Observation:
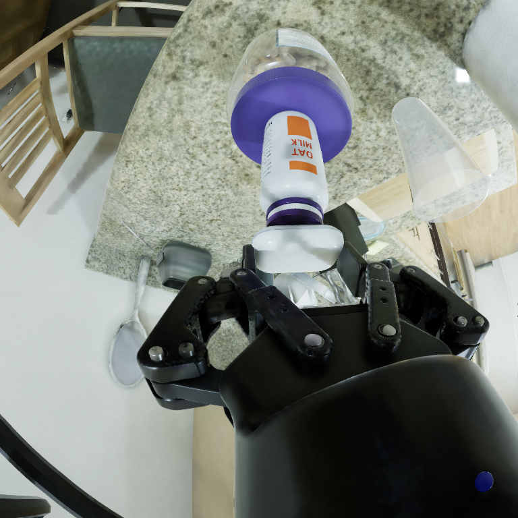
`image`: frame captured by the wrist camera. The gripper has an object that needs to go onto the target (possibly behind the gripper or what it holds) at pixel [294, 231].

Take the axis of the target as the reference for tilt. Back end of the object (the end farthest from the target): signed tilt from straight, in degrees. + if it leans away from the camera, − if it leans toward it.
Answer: -4°

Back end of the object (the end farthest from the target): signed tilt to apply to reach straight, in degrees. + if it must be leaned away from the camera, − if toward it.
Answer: 4°

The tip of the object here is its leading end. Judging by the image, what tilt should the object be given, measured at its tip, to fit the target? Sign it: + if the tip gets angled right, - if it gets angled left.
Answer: 5°

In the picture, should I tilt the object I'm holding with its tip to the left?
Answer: No

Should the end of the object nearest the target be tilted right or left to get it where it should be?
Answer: right

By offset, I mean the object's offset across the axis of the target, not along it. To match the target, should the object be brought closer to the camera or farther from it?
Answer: Closer

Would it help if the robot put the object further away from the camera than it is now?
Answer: No
